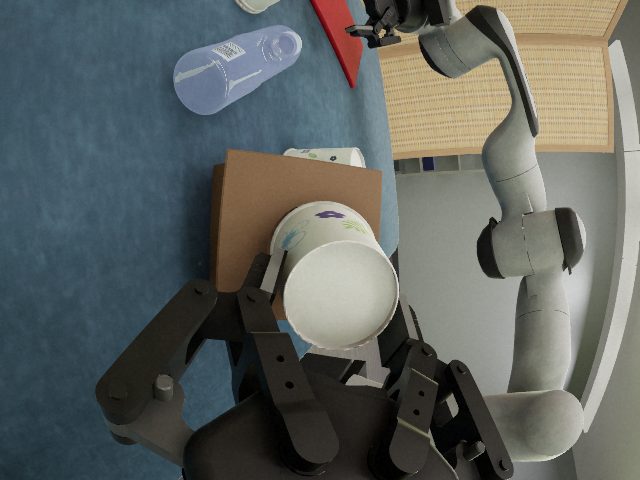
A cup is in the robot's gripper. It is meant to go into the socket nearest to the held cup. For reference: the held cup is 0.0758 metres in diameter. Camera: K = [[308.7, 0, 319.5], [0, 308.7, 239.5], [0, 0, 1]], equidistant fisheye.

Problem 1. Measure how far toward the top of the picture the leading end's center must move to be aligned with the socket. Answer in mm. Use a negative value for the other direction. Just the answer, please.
0
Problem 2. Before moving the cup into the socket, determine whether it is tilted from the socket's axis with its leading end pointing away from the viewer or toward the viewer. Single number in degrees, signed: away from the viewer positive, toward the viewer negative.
11.6
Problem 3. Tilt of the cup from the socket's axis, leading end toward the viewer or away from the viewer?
Away
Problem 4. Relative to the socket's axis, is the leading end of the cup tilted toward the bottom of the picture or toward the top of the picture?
Up
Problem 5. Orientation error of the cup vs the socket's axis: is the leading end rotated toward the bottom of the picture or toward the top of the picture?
Up
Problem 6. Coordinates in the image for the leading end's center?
(323, 253)
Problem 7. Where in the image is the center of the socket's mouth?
(317, 252)
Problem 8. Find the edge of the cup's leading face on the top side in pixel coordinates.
(332, 200)
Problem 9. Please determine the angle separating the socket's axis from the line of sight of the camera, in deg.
18.2
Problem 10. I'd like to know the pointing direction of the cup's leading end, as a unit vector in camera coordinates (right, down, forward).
[-0.09, -0.19, 0.98]
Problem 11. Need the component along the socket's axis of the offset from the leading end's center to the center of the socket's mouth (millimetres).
15
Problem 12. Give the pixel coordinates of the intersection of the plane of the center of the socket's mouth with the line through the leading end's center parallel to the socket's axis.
(317, 252)
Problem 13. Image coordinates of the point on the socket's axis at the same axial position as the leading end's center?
(323, 253)
